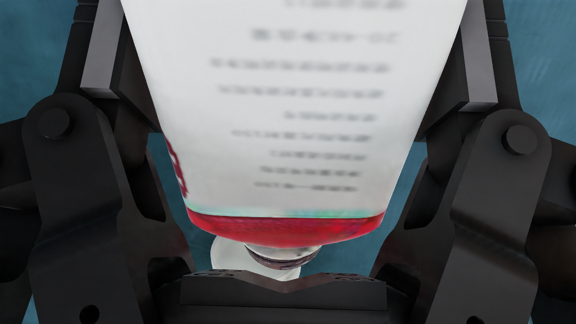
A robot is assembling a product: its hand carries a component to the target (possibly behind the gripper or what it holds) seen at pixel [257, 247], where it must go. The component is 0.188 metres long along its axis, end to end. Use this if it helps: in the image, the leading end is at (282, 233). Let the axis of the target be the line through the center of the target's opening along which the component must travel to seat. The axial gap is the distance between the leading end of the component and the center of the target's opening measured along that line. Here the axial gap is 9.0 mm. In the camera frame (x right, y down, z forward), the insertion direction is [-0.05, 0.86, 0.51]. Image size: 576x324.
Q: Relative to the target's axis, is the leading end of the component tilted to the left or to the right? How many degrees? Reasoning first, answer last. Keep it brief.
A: Leading end at (282, 233)
50 mm back along its center line: (285, 150)
If it were straight, that would be at (287, 131)
The difference has a component of 2.8 px to the left
At about 2.86 px/mm, that's 2.8 / 2.86 = 1.0 mm
Its back end leans asin(1.0 / 50) = 1° that way, so its leading end points to the right
Answer: 1° right
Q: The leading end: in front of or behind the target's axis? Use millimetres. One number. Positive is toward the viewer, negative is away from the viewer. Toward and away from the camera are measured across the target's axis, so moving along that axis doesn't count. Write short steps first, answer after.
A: Leading end at (282, 233), target at (257, 247)
Gap along the axis ≈ 9.0 mm
Pushed straight in, it lands at (281, 248)
Its miss has a component of 1.4 px toward the viewer
Scale that way ≈ 1.61 px/mm
Offset = 1.4 / 1.61 = 0.9 mm
Answer: 0.9
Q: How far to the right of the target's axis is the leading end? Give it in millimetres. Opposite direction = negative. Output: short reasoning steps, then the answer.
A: Leading end at (282, 233), target at (257, 247)
Gap along the axis ≈ 9.0 mm
Pushed straight in, it lands at (281, 248)
Its miss has a component of 24.6 px to the right
Scale that way ≈ 2.2 px/mm
Offset = 24.6 / 2.2 = 11.2 mm
Answer: 11.2
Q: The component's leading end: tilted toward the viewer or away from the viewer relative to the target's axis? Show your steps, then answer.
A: If it were straight, the component would be seen about 47° from end-on
It's seen about 33° from end-on
Its back end leans 47 - 33 = 14° toward the viewer, so its leading end points away from the viewer
Answer: away
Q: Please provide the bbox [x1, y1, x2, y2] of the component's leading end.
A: [243, 203, 321, 270]
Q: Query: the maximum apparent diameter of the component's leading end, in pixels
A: 78
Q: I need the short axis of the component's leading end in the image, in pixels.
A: 67
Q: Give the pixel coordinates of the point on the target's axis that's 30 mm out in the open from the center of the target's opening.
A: (257, 193)
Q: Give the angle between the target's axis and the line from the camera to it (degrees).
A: 45
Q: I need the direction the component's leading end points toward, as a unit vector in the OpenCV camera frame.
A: [-0.03, 0.71, 0.70]
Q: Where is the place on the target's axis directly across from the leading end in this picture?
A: (257, 232)
